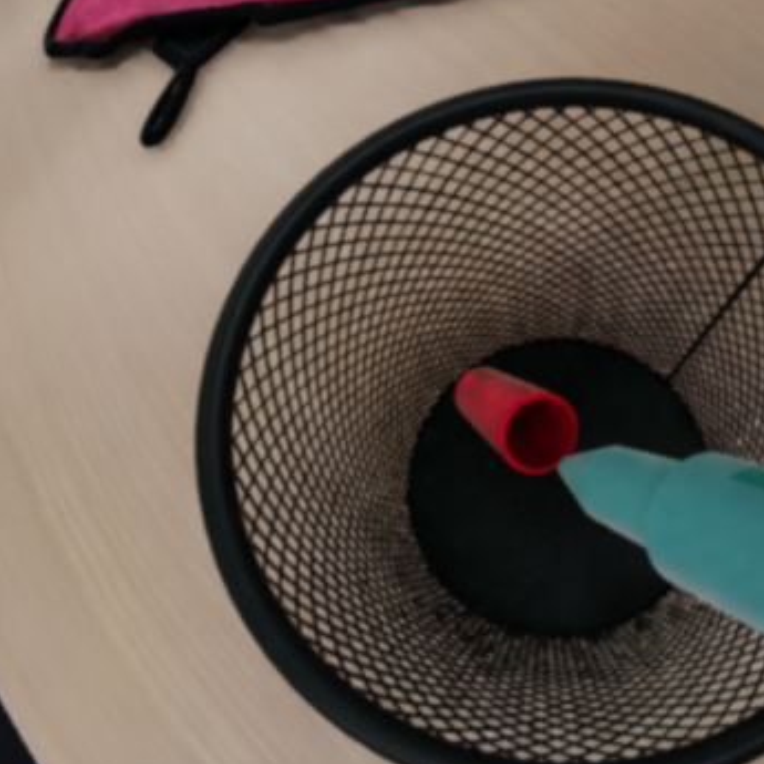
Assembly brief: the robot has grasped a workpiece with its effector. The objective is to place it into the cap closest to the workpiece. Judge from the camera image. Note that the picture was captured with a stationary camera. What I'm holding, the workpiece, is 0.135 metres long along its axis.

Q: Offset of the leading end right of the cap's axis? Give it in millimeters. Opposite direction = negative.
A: -4.5

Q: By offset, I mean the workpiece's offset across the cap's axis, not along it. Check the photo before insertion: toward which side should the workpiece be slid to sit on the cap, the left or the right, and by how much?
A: The right, 4.5 mm

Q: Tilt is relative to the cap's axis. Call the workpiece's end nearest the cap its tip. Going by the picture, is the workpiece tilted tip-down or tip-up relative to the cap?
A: tip-down

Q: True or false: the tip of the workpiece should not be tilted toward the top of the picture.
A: False

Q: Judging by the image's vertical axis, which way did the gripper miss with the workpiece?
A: Up

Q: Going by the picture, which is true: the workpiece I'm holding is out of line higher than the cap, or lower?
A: higher
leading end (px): [565, 466]
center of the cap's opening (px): [540, 434]
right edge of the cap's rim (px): [573, 427]
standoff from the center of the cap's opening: 23.7 mm
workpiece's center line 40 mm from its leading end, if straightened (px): [707, 572]
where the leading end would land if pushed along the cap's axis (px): [517, 430]
